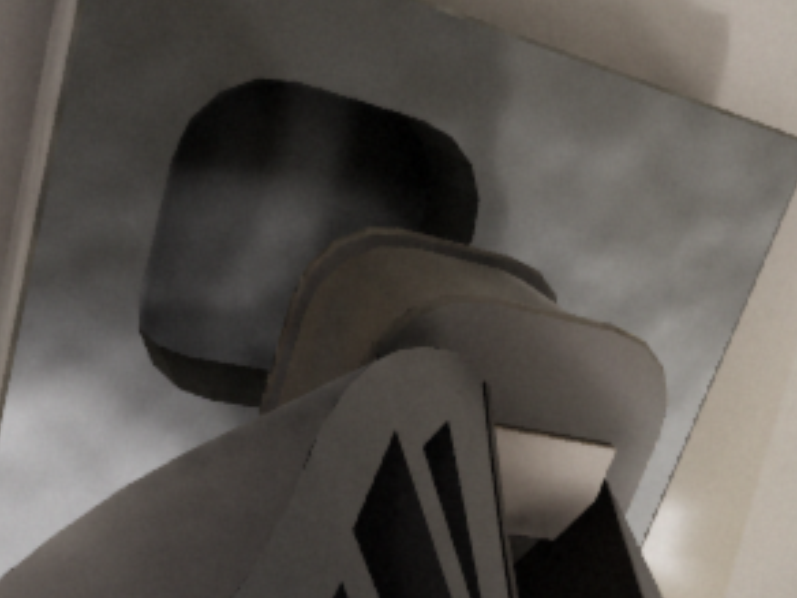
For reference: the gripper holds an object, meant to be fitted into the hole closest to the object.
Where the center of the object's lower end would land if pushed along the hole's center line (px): (369, 338)
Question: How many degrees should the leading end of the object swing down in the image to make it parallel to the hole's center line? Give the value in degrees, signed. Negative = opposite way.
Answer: 0
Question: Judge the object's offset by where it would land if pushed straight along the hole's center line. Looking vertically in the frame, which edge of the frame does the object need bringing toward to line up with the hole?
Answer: The top edge
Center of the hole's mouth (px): (315, 263)
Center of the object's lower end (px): (409, 378)
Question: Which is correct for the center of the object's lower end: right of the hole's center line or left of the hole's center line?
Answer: Right
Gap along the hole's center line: 11.1 mm
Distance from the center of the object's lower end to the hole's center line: 10.3 mm
